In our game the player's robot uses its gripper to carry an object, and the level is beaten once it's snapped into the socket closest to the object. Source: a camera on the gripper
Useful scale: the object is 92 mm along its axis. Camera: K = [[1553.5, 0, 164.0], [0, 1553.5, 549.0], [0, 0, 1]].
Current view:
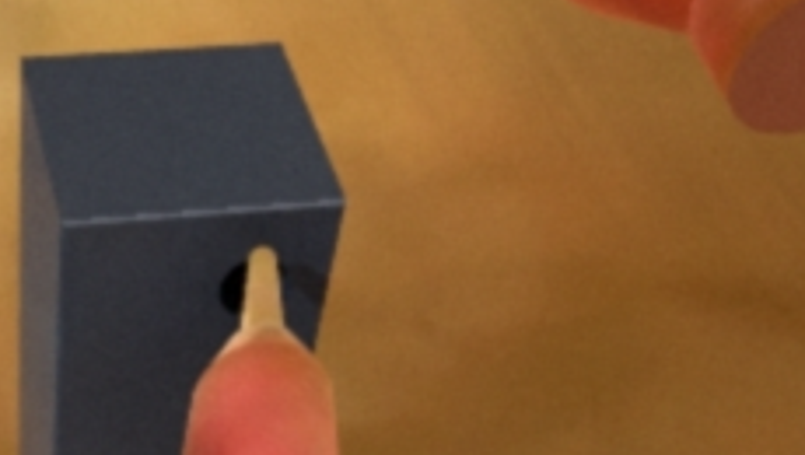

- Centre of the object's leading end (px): (262, 259)
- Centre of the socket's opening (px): (254, 288)
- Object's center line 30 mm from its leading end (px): (266, 428)
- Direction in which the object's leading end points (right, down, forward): [0.03, -0.71, 0.71]
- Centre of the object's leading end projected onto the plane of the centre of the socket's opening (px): (256, 241)

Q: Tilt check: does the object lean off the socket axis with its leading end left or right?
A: Right

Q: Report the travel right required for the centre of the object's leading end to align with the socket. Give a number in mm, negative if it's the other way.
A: -2.0

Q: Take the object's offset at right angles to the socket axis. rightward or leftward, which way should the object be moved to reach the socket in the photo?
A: leftward

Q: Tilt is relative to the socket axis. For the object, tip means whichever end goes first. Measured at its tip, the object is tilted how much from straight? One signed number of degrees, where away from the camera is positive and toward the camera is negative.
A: +12.0°

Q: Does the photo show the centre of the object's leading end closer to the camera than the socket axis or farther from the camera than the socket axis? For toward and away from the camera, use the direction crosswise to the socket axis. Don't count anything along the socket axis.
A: Closer

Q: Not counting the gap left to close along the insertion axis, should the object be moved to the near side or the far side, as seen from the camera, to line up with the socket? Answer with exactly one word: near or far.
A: far
